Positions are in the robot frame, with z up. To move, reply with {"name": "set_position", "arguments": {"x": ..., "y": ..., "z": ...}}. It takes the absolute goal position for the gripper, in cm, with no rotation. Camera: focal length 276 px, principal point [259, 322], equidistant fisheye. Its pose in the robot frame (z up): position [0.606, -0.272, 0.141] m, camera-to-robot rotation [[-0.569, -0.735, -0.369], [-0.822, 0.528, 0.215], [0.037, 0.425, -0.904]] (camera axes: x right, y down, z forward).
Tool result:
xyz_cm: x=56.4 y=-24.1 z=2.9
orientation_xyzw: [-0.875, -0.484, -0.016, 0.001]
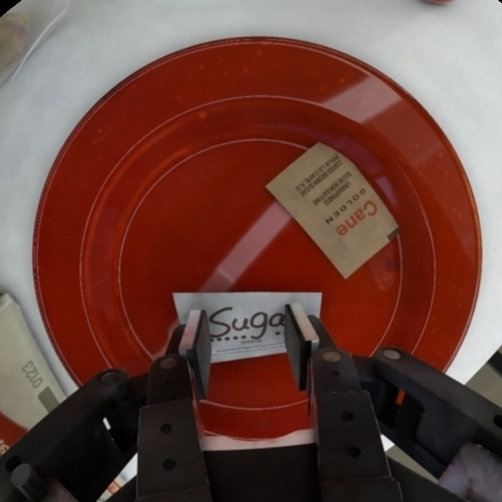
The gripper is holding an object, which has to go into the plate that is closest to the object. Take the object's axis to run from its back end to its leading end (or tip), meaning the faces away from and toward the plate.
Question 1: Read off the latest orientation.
[-0.875, -0.484, -0.016, 0.001]
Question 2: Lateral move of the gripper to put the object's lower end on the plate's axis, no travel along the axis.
{"name": "set_position", "arguments": {"x": 57.1, "y": -24.9, "z": 2.9}}
